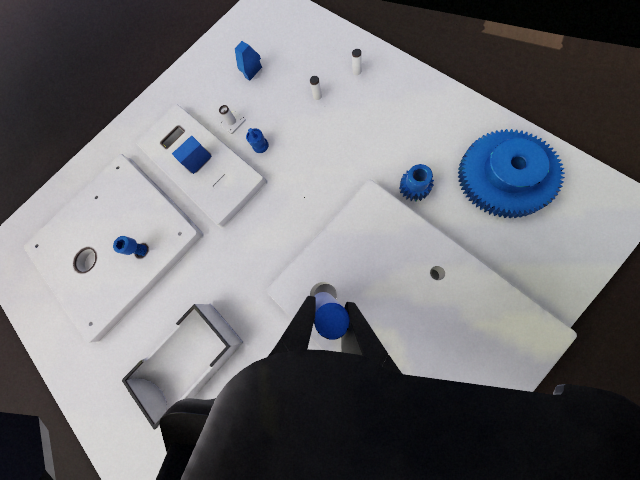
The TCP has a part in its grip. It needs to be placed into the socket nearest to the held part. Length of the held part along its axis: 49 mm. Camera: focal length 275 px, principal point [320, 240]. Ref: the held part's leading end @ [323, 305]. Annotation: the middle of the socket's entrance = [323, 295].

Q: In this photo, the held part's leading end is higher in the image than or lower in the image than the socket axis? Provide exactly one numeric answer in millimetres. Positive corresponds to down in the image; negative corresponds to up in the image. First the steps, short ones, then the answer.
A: Leading end at [323, 305], socket at [323, 295]
Gap along the axis ≈ 8.9 mm
Pushed straight in, it lands at [325, 305]
Its miss has a component of 10.2 px down in the image
Scale that way ≈ 1.59 px/mm
Offset = 10.2 / 1.59 = 6.4 mm
Answer: 6.4
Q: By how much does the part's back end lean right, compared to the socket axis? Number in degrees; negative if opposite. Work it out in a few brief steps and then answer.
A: Leading end at [323, 305]
30 mm back along its center line: [328, 313]
If it were straight, that would be at [315, 304]
The difference has a component of 12.5 px right
At about 1.97 px/mm, that's 12.5 / 1.97 = 6.3 mm
Its back end leans asin(6.3 / 30) = 12° that way, so its leading end points left
Answer: 12
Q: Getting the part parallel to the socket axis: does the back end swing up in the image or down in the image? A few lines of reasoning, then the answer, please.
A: Leading end at [323, 305]
30 mm back along its center line: [328, 313]
If it were straight, that would be at [315, 304]
The difference has a component of 9.6 px down in the image
At about 2.05 px/mm, that's 9.6 / 2.05 = 4.7 mm
Its back end leans asin(4.7 / 30) = 9° that way, so its leading end points up in the image
Answer: up
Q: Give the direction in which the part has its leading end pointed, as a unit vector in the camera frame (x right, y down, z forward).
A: [-0.07, 0.09, 0.99]
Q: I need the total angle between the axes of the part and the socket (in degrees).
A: 15°
